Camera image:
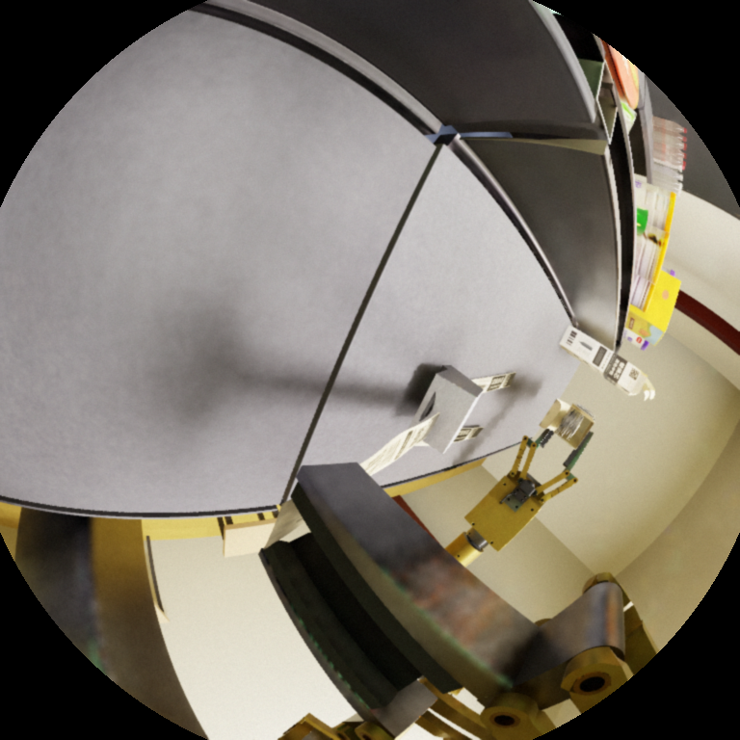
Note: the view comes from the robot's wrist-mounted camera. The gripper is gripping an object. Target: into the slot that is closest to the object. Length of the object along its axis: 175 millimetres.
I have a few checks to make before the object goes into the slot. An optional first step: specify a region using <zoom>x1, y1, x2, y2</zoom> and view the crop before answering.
<zoom>360, 370, 490, 500</zoom>
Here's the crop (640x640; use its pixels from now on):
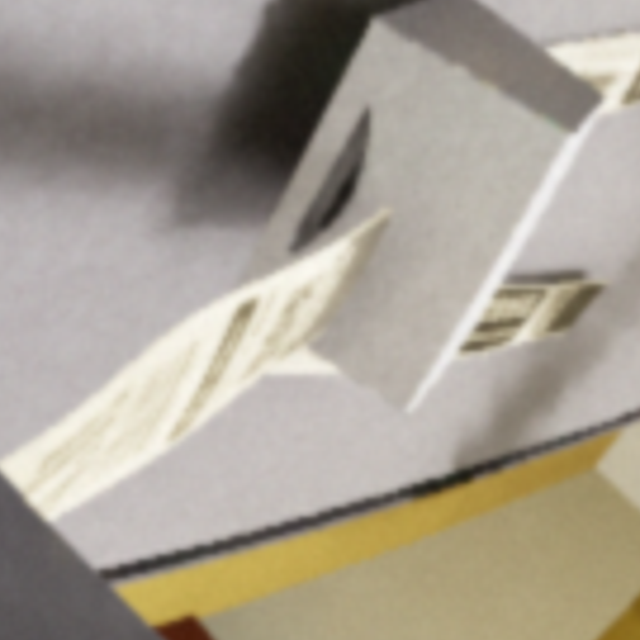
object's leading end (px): [360, 271]
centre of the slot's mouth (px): [338, 187]
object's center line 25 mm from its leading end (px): [317, 303]
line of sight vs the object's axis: 19°
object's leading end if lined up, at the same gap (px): [323, 197]
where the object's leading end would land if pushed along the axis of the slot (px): [374, 259]
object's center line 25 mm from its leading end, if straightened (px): [308, 315]

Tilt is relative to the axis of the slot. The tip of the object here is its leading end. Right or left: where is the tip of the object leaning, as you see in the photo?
left

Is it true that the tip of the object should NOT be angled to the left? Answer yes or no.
yes

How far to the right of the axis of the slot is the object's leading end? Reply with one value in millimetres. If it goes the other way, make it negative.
+7.3

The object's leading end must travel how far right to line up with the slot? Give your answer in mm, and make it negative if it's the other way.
-7.3

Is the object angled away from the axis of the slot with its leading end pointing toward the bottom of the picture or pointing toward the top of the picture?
down

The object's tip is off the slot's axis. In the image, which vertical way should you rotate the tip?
Up

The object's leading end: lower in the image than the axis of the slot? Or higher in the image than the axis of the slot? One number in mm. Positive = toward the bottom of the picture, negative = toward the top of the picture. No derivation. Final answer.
+12.2
